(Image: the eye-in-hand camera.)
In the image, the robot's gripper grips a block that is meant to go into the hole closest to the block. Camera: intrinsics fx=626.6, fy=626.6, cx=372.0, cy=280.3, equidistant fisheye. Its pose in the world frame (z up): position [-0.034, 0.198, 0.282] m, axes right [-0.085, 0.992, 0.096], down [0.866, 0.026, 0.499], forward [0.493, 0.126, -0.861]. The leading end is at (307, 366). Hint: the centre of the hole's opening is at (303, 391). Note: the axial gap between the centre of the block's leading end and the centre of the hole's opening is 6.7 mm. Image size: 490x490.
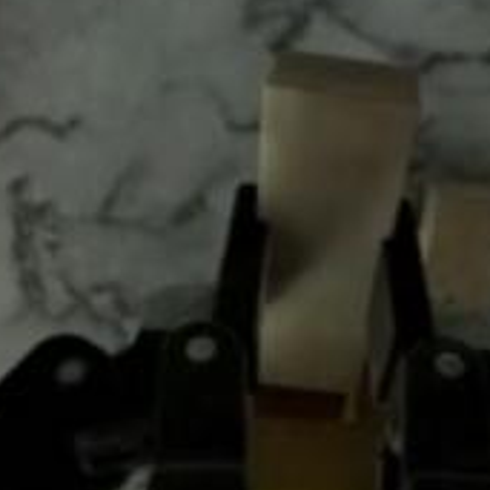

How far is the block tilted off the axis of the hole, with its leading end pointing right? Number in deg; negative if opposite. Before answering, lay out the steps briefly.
Leading end at (307, 366)
50 mm back along its center line: (328, 197)
If it were straight, that would be at (331, 205)
The difference has a component of 3.5 px left
At about 5.41 px/mm, that's 3.5 / 5.41 = 0.6 mm
Its back end leans asin(0.6 / 50) = 1° that way, so its leading end points right
Answer: 1

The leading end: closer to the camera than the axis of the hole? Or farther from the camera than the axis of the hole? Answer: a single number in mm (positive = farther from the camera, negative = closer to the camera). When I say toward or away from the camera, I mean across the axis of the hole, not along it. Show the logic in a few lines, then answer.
Leading end at (307, 366), hole at (303, 391)
Gap along the axis ≈ 6.7 mm
Pushed straight in, it lands at (305, 381)
Its miss has a component of 10.0 px farther from the camera
Scale that way ≈ 3.32 px/mm
Offset = 10.0 / 3.32 = 3.0 mm
Answer: 3.0

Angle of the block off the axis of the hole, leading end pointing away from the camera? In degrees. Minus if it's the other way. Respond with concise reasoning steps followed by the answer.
Leading end at (307, 366)
50 mm back along its center line: (328, 197)
If it were straight, that would be at (331, 205)
The difference has a component of 7.4 px farther from the camera
At about 3.38 px/mm, that's 7.4 / 3.38 = 2.2 mm
Its back end leans asin(2.2 / 50) = 3° that way, so its leading end points closer to the camera
Answer: -3

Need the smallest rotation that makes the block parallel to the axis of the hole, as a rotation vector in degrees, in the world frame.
[0, 3, 0]

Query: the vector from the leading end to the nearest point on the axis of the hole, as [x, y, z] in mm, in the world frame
[0.8, -0.6, 2.9]

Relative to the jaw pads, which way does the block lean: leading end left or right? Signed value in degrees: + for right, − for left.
0

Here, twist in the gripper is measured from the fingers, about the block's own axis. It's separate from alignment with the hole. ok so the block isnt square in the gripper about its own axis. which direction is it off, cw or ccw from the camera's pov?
cw

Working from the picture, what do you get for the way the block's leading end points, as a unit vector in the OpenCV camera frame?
[-0.15, 0.72, 0.68]

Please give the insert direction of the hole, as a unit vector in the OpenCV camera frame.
[-0.16, 0.69, 0.71]

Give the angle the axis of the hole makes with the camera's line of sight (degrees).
34°
